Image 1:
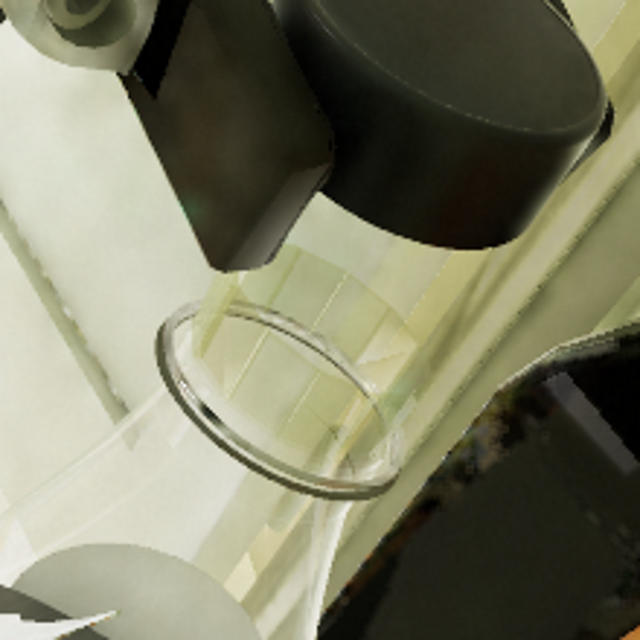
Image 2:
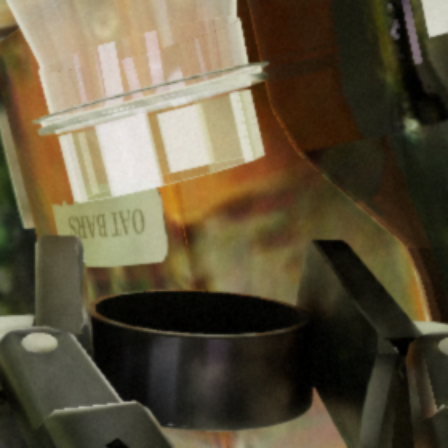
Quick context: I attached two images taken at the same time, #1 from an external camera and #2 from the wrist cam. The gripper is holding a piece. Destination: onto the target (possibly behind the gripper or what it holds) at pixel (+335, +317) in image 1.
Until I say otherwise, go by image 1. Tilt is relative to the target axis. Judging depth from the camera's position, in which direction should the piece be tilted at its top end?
Away from the camera's position
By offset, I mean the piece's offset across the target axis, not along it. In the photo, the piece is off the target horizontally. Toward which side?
The left side
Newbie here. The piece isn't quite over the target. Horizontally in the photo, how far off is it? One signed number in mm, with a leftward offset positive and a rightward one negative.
+4.5 mm
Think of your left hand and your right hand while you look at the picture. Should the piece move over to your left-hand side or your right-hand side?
It should move over to the right-hand side.
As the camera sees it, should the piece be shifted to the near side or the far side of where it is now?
the near side
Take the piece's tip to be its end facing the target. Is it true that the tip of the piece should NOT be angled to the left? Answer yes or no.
no
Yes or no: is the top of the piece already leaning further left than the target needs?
yes
